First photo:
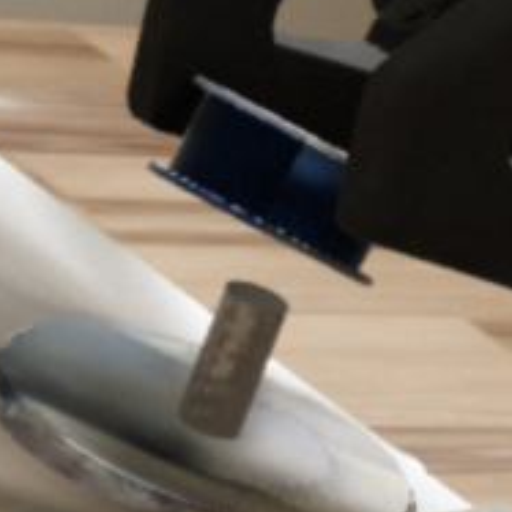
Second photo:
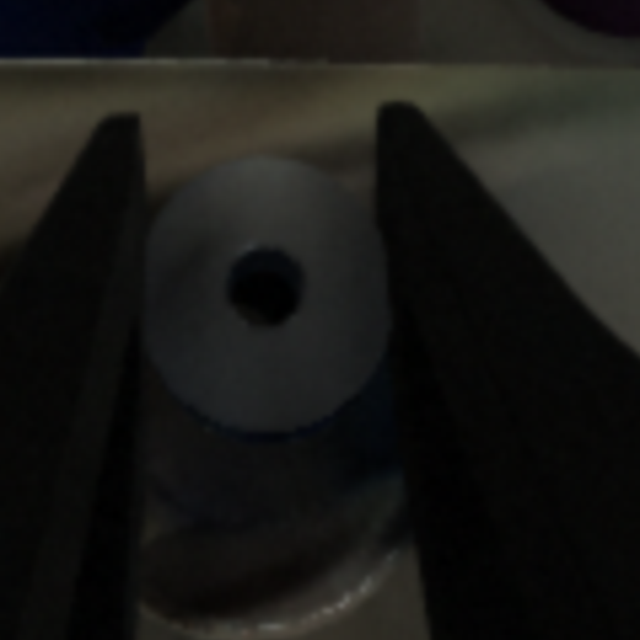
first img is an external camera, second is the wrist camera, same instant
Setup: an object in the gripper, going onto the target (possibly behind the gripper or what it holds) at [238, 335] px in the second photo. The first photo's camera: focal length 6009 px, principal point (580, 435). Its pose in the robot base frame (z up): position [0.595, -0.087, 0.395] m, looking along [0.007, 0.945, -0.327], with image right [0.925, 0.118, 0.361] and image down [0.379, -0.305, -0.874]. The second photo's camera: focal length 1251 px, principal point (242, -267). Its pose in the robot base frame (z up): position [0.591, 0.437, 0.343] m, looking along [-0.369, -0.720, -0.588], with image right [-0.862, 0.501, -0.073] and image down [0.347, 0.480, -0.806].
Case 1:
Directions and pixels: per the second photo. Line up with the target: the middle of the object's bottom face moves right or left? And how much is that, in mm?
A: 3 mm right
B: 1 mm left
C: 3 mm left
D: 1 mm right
C
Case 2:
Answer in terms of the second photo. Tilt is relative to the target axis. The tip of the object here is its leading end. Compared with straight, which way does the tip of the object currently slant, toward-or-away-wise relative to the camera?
Away from the camera
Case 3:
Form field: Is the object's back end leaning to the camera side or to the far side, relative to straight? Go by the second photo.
The back end leans 19° to the camera side.
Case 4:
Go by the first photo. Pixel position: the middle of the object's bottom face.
(258, 228)
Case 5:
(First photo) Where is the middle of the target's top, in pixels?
(257, 296)
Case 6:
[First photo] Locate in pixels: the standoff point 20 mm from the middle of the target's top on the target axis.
(341, 80)
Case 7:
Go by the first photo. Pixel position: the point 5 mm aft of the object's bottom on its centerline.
(286, 174)
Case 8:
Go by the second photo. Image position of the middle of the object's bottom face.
(263, 307)
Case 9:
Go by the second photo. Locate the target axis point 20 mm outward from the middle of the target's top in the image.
(219, 206)
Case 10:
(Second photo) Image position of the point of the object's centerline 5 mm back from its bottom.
(264, 295)
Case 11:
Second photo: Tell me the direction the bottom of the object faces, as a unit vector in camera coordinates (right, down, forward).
[0.00, 0.58, 0.81]
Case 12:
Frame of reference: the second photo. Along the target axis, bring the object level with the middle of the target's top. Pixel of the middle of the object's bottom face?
(267, 337)
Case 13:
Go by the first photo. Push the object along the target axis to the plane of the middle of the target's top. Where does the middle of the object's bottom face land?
(237, 281)
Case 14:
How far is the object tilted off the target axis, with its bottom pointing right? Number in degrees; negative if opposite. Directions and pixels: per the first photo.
-7
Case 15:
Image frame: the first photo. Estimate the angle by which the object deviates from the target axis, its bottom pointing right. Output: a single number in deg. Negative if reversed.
-7
